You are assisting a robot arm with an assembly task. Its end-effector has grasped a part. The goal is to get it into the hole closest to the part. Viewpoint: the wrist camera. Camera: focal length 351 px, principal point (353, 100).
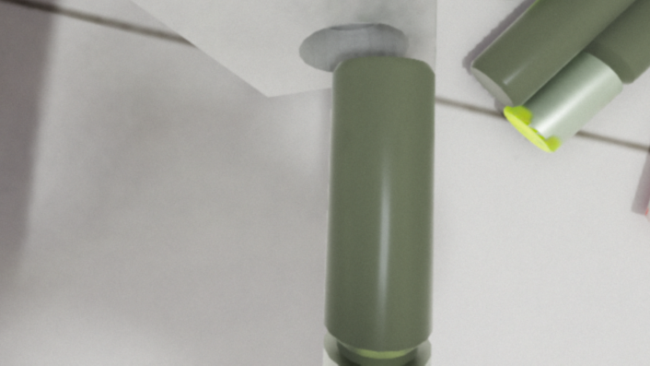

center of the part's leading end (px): (383, 66)
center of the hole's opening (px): (354, 51)
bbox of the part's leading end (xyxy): [334, 55, 433, 74]
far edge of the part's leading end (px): (383, 74)
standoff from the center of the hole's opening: 0.004 m
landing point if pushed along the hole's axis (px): (381, 49)
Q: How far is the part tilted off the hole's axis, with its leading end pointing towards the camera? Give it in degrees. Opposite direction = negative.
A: 13.2
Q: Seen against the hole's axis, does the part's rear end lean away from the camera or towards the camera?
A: away
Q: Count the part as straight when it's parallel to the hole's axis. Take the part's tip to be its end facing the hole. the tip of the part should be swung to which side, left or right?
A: left
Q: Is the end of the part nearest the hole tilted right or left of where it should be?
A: right
